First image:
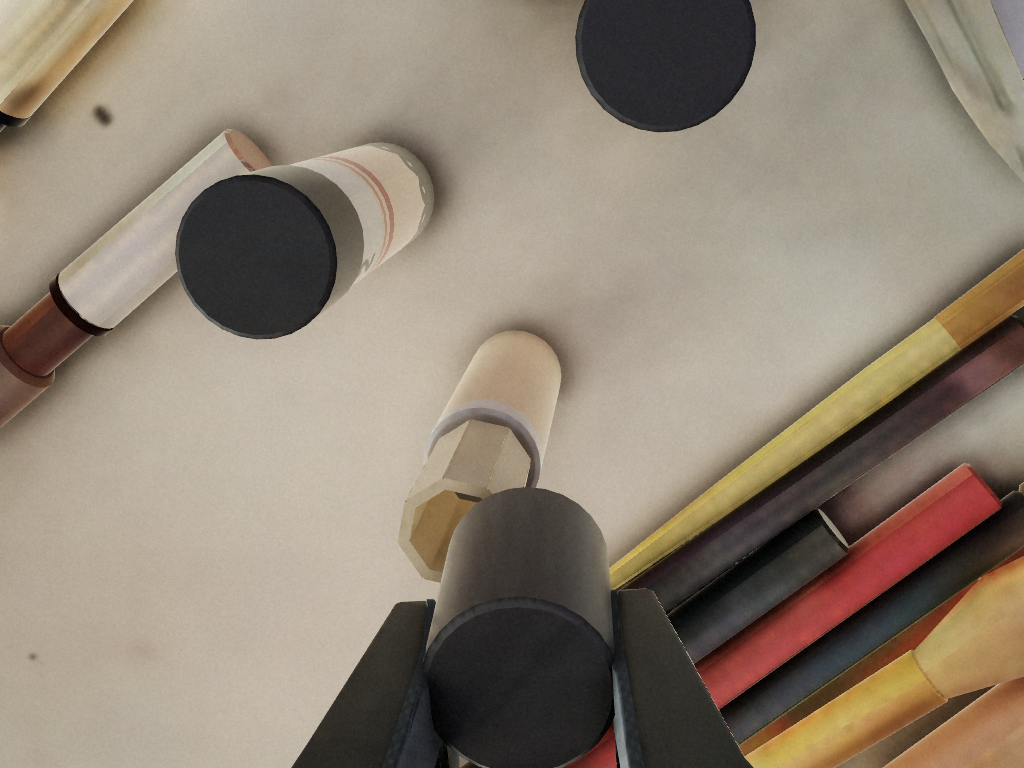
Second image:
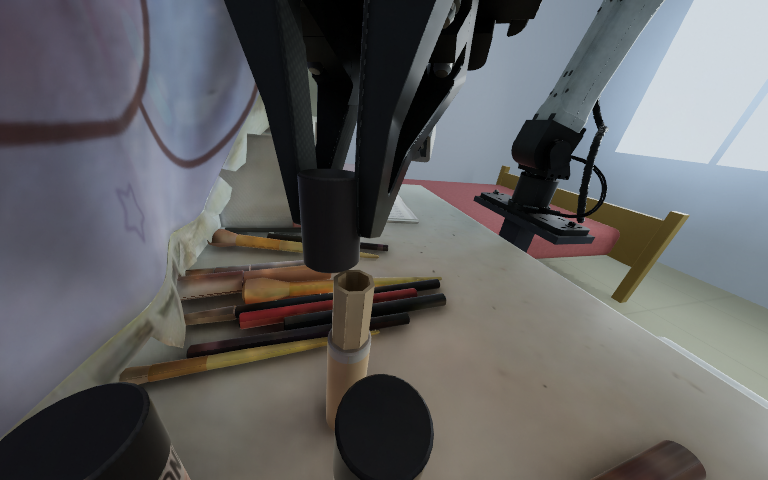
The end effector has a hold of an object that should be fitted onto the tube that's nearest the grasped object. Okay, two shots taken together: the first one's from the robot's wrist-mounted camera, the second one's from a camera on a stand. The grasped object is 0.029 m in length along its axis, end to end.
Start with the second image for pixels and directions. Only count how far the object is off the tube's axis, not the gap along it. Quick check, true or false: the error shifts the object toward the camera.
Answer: False
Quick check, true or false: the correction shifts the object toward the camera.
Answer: True
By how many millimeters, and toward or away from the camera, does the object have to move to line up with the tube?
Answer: 5.2 mm toward the camera.
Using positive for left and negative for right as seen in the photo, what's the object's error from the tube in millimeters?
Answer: +7.8 mm
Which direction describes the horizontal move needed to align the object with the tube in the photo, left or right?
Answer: Right
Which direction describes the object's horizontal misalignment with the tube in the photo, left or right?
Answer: Left
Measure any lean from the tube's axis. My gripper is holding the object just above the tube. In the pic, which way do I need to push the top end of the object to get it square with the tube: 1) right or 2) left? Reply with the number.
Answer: 1
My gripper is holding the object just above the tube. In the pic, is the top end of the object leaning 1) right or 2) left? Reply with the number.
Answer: 2
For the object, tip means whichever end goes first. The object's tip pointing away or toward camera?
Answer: toward
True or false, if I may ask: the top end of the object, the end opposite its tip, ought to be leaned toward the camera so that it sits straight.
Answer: True
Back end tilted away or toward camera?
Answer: away
